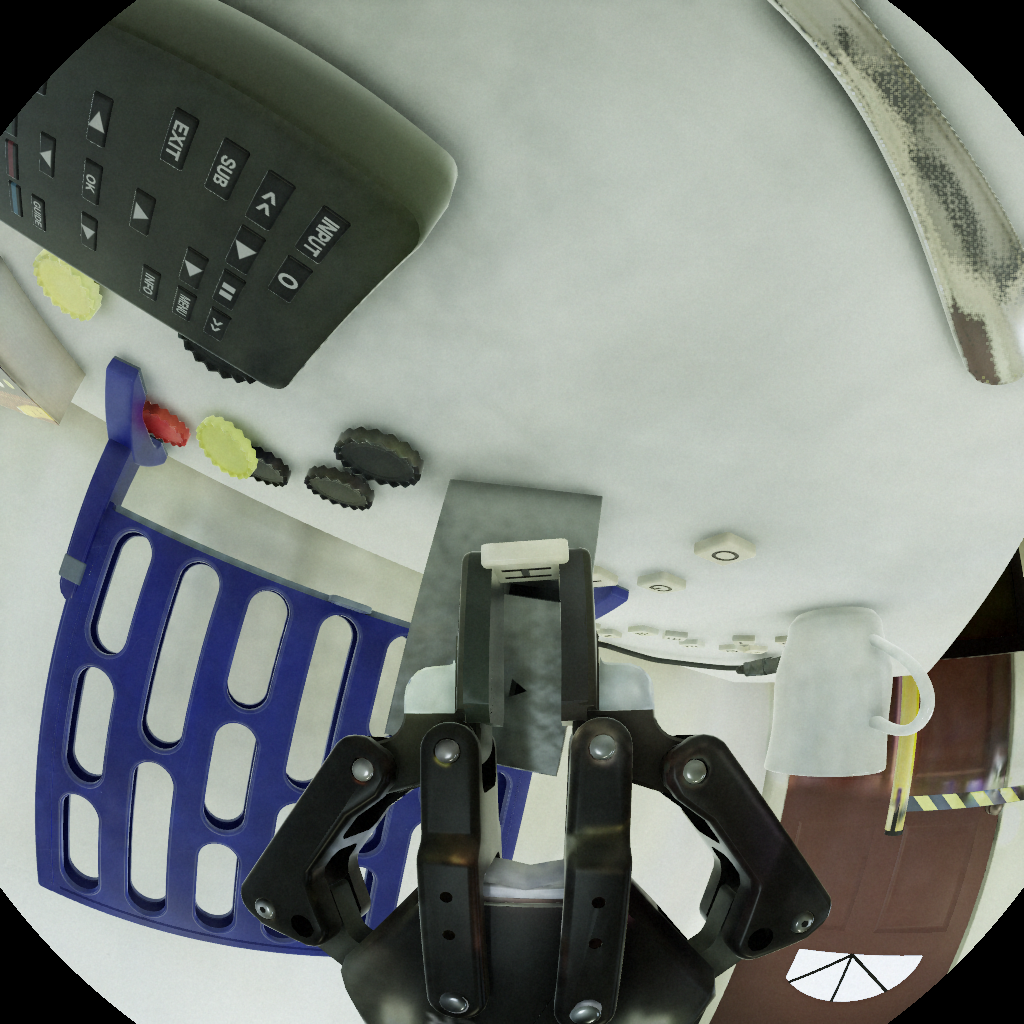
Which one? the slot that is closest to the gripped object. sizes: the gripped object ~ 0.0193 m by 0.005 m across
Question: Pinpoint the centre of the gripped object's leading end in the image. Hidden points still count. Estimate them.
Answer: (529, 572)
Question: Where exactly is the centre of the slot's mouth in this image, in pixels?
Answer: (535, 588)
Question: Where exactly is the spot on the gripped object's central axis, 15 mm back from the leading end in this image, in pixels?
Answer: (525, 556)
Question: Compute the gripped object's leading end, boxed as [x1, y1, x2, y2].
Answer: [492, 560, 567, 584]
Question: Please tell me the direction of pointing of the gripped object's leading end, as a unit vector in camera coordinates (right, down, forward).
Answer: [0.10, 0.37, 0.93]
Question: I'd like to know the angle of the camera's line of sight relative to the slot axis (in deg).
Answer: 16 deg
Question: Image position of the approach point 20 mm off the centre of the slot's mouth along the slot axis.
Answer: (528, 569)
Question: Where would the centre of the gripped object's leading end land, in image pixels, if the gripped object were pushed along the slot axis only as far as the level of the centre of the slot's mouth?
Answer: (538, 597)
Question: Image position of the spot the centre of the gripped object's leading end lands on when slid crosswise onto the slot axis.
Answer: (526, 561)
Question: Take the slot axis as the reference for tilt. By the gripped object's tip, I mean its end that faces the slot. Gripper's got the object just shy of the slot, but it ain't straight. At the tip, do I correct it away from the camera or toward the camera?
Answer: Toward
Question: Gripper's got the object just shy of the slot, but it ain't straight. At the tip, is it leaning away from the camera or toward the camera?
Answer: Away
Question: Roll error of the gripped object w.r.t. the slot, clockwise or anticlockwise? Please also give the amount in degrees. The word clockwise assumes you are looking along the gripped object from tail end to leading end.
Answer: anticlockwise, 13 deg
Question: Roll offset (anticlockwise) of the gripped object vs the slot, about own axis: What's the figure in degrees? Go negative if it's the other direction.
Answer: +13
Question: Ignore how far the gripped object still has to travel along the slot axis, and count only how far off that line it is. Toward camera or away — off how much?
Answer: 3.2 mm toward the camera.
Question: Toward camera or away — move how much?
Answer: 3.2 mm away from the camera.
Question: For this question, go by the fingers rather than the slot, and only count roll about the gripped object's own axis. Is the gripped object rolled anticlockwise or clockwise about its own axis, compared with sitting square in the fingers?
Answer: anticlockwise
